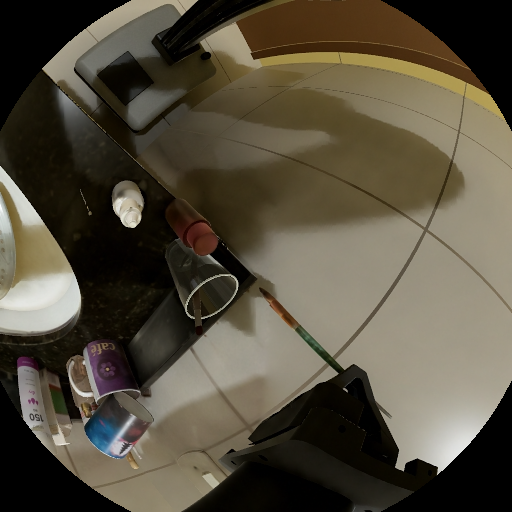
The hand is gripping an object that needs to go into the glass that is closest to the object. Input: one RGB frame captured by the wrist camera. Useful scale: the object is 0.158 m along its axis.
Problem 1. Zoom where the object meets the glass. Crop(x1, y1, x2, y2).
crop(140, 150, 330, 340)
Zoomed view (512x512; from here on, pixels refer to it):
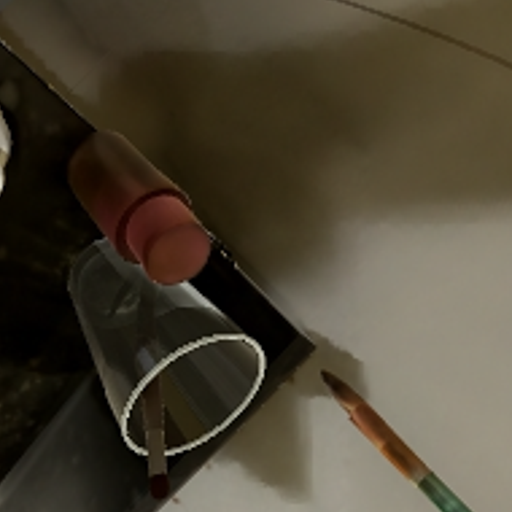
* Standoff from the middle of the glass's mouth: 38 mm
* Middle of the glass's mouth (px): (197, 400)
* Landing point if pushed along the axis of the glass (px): (259, 305)
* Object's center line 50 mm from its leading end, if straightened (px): (428, 476)
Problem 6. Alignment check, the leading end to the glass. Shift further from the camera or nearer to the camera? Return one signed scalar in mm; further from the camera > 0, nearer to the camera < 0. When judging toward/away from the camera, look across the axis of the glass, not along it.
23
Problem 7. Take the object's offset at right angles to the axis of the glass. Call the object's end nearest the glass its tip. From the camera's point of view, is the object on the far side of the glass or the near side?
The near side
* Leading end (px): (323, 371)
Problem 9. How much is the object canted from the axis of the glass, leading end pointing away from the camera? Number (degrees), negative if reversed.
5
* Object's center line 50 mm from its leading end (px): (424, 476)
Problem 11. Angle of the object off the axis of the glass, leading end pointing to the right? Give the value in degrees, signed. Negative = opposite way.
2
